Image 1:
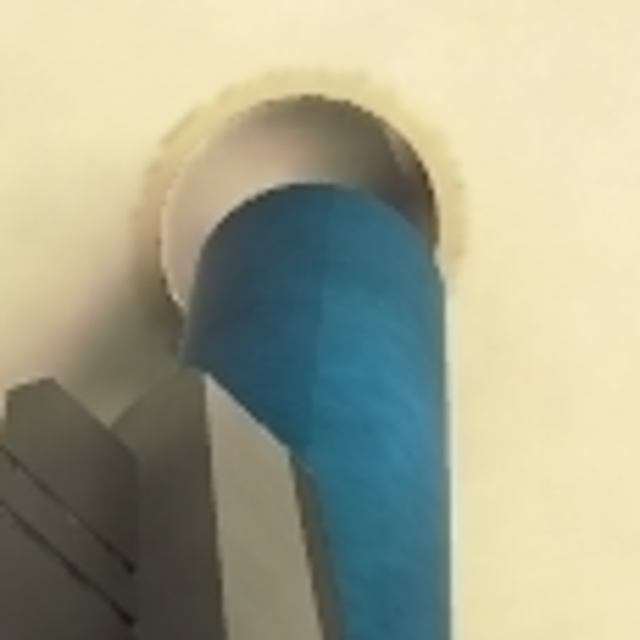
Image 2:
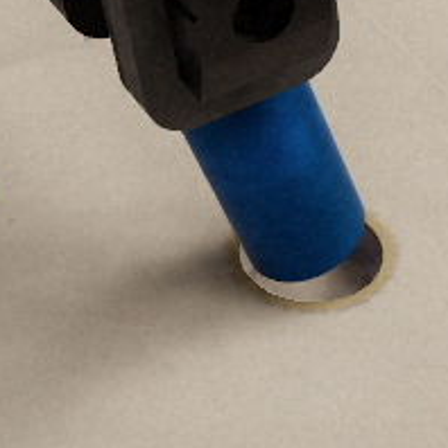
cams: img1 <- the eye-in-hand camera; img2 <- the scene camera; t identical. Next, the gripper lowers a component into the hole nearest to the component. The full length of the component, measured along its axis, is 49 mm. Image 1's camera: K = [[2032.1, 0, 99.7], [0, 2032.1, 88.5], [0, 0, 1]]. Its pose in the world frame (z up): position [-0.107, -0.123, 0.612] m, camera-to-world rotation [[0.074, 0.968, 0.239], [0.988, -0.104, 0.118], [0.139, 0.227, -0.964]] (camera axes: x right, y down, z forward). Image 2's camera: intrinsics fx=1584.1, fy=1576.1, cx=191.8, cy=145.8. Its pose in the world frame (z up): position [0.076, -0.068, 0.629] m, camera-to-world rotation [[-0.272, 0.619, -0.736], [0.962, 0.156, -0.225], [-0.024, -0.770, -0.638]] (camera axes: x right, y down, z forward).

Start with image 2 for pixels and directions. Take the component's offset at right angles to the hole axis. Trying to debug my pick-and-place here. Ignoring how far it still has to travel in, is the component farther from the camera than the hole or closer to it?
Closer
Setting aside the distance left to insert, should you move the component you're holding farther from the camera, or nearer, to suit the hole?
Farther
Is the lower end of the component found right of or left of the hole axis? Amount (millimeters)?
0.5 mm left
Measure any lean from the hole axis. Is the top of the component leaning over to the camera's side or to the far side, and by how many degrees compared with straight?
To the camera's side, 6 degrees.
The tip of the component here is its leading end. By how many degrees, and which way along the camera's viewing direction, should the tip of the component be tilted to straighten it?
6° toward the camera
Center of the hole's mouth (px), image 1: x=300, y=234
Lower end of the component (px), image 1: x=319, y=294
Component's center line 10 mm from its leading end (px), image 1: x=310, y=382
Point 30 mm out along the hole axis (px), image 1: x=442, y=415
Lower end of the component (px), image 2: x=307, y=234
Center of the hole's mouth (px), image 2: x=310, y=250
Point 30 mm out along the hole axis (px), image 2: x=317, y=59
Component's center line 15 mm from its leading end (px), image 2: x=268, y=153
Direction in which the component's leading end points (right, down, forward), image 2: [0.35, 0.67, 0.66]
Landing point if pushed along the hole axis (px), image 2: x=306, y=263
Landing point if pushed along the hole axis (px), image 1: x=300, y=269
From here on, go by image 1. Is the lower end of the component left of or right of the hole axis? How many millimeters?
0.1 mm right
